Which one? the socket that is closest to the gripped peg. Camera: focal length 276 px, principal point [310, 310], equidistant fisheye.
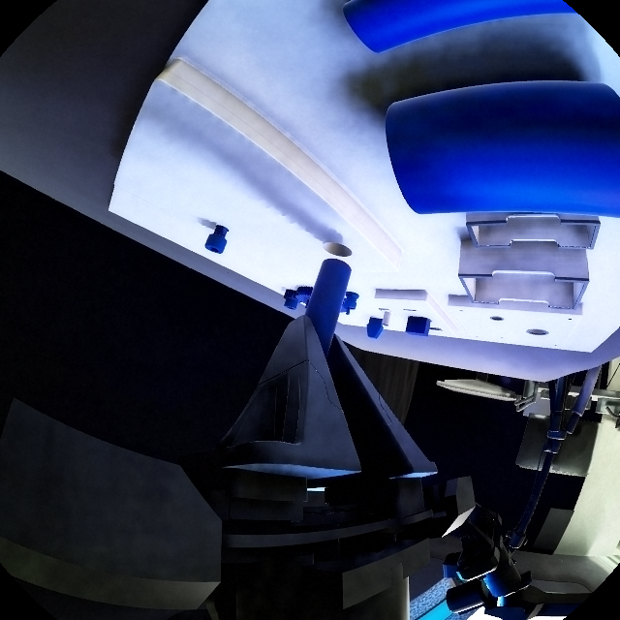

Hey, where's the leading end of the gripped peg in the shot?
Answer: [336, 266]

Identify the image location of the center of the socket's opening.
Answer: [337, 250]

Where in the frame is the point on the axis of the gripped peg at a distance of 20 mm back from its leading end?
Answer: [326, 300]

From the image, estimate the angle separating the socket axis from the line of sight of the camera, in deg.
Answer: 66.2

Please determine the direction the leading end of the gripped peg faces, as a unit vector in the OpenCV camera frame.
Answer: [0.29, -0.89, 0.36]

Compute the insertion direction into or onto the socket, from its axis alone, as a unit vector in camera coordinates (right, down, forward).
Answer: [0.27, -0.95, 0.18]

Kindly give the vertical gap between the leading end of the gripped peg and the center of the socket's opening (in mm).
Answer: 12.6

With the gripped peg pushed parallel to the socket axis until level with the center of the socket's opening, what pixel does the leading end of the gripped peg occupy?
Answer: [342, 245]

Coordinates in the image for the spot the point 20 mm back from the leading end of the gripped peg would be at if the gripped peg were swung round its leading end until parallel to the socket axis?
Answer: [327, 303]

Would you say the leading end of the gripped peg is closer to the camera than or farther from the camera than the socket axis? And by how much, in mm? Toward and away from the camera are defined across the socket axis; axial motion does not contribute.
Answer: 7.7 mm closer

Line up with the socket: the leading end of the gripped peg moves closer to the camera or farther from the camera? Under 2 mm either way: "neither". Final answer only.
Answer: farther

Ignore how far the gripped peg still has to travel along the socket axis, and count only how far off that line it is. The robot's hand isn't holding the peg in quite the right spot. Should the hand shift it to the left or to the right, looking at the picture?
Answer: It should shift it to the left.

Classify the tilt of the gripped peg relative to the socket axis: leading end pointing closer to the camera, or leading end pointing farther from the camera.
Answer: farther

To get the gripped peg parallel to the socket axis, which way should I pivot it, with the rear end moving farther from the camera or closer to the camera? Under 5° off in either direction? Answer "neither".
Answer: farther
